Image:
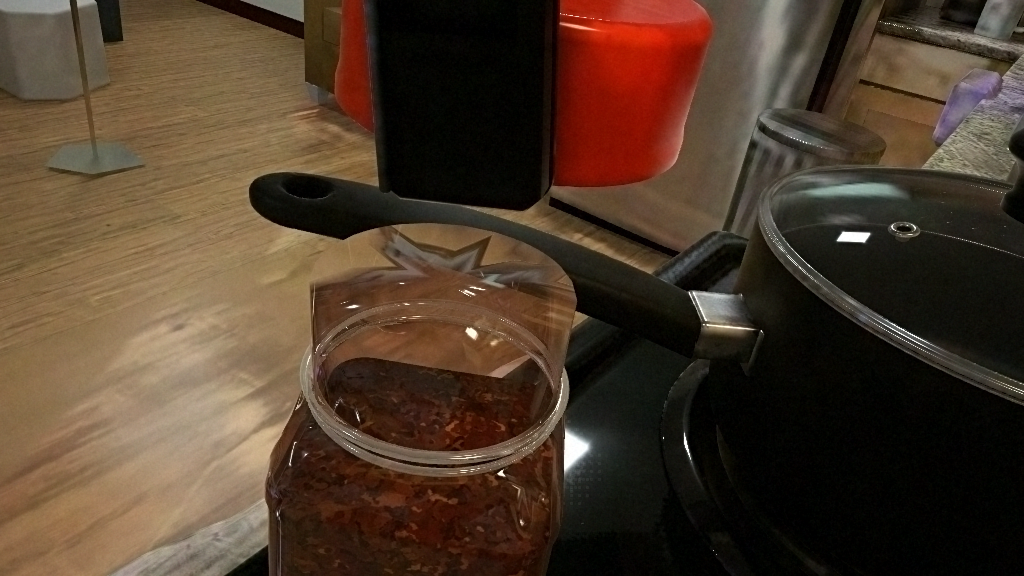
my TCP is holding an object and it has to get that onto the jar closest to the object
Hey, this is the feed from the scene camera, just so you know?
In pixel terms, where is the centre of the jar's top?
(446, 280)
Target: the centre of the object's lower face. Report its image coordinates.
(509, 114)
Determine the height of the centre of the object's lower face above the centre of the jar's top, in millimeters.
34.8
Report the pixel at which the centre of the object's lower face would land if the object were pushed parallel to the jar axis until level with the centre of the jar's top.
(484, 295)
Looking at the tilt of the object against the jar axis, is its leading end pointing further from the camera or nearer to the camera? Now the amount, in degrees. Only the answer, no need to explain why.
1 degree further
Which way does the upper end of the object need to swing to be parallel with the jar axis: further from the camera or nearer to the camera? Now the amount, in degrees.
1 degree further
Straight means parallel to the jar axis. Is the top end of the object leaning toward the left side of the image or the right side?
Right side
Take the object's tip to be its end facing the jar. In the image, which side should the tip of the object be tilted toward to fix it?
Right
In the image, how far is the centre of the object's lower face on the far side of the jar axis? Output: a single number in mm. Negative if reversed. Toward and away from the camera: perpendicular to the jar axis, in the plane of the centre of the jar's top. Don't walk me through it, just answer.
-3.9
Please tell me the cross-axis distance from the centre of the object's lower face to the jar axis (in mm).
8.3
